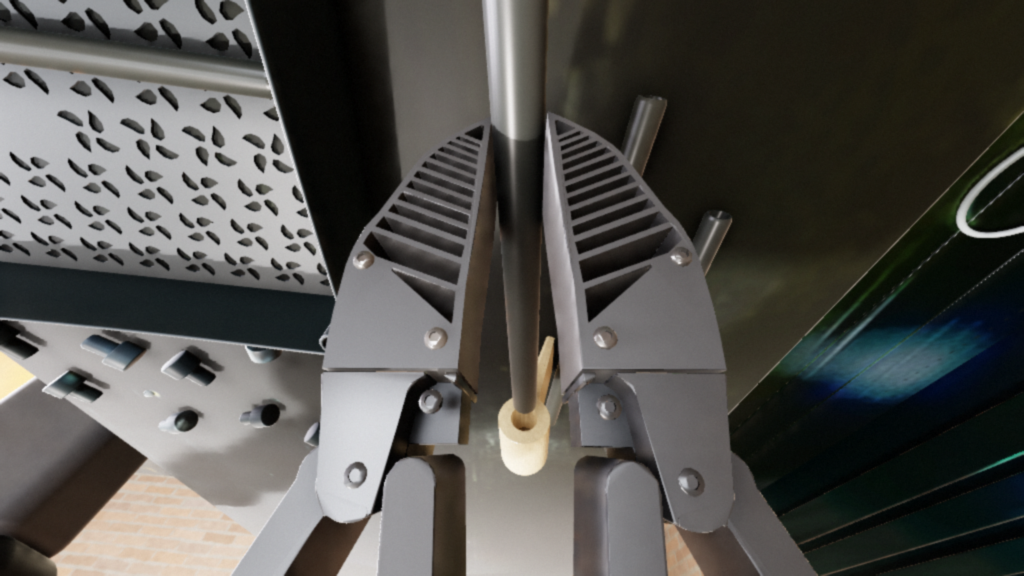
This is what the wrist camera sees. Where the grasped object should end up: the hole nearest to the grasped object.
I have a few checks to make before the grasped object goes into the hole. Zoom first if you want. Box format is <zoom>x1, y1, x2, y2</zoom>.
<zoom>450, 340, 570, 460</zoom>
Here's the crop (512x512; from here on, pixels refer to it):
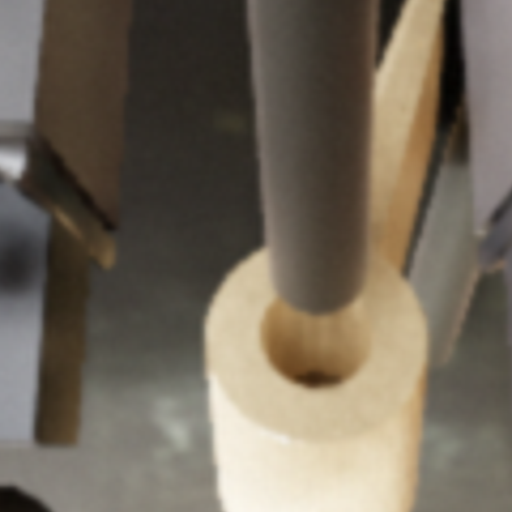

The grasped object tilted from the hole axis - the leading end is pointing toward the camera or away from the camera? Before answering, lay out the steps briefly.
If it were straight, the grasped object would be seen about 32° from end-on
It's seen about 26° from end-on
Its back end leans 32 - 26 = 6° toward the camera, so its leading end points away from the camera
Answer: away

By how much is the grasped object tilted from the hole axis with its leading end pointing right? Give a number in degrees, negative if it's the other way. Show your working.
Leading end at (318,272)
50 mm back along its center line: (313,53)
If it were straight, that would be at (318,17)
The difference has a component of 4.8 px left
At about 9.22 px/mm, that's 4.8 / 9.22 = 0.5 mm
Its back end leans asin(0.5 / 50) = 1° that way, so its leading end points right
Answer: +1

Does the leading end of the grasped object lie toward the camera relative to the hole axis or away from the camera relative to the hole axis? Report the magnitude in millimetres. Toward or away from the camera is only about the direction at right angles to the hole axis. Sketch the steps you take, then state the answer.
Leading end at (318,272), hole at (316,333)
Gap along the axis ≈ 14.6 mm
Pushed straight in, it lands at (318,331)
Its miss has a component of 1.7 px away from the camera
Scale that way ≈ 6.75 px/mm
Offset = 1.7 / 6.75 = 0.3 mm
Answer: 0.3 mm away

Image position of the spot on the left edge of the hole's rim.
(259,332)

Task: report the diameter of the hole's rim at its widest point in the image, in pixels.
115

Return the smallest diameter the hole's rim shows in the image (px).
106

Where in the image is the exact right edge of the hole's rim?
(374,334)

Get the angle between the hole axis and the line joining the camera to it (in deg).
30

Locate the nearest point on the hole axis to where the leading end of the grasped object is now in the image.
(316,274)
